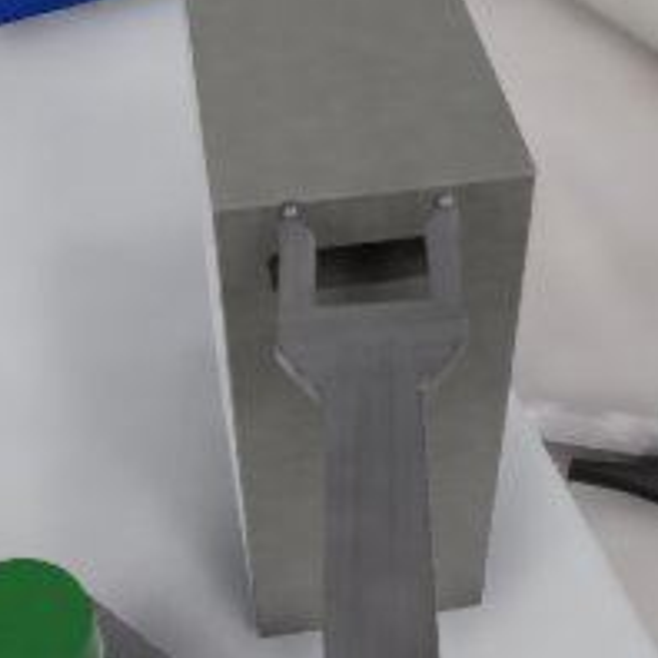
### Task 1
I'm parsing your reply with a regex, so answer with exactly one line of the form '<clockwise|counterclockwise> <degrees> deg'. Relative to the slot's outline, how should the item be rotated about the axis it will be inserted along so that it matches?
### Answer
clockwise 5 deg
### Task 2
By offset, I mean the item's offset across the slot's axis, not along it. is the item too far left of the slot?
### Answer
no
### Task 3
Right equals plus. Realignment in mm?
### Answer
-2.4 mm
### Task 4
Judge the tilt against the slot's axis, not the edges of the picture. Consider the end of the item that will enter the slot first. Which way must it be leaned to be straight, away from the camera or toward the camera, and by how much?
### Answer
Toward the camera, 2°
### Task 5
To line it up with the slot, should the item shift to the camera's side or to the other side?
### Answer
the other side
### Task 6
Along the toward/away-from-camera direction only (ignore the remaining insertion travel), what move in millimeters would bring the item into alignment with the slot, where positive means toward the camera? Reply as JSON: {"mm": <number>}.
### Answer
{"mm": -10.4}
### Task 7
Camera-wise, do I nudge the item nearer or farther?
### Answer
farther
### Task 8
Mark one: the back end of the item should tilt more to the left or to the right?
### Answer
right
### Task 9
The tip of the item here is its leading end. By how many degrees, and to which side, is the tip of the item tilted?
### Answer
9° to the right
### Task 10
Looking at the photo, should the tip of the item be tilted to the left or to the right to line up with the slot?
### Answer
To the left.
